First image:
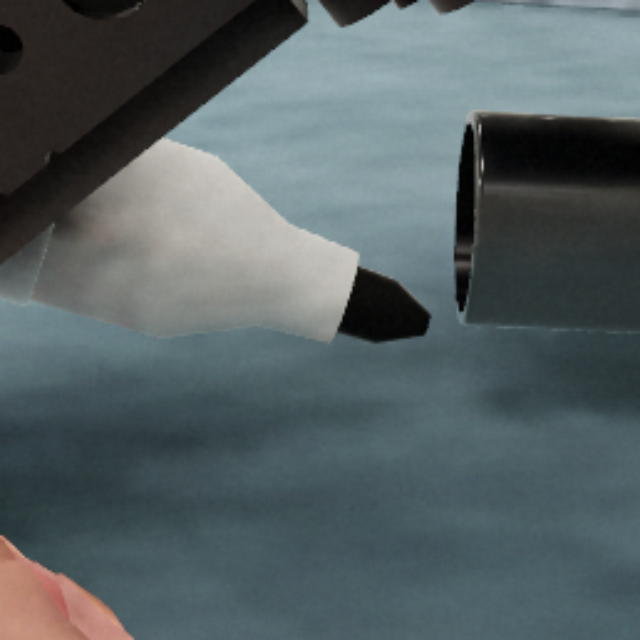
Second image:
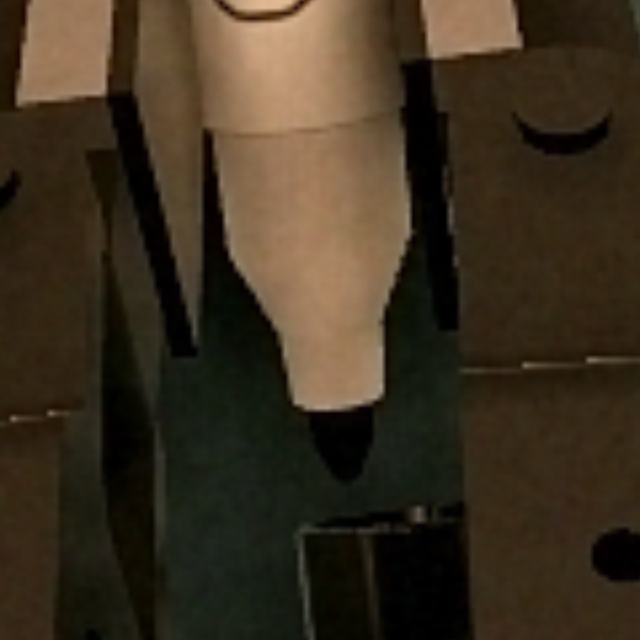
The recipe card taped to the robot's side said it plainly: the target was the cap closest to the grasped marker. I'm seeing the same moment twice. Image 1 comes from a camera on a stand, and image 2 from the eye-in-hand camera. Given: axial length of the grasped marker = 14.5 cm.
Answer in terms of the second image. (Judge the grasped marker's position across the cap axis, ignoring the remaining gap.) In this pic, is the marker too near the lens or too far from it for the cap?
Too far
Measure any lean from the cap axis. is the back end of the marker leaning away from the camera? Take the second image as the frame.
no
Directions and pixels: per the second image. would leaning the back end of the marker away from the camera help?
yes
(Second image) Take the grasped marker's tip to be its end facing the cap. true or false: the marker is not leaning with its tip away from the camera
false
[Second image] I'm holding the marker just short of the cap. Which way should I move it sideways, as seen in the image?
Right.
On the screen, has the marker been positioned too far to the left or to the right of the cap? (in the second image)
It has been positioned too far to the left.
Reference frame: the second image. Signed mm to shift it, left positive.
-3.6 mm
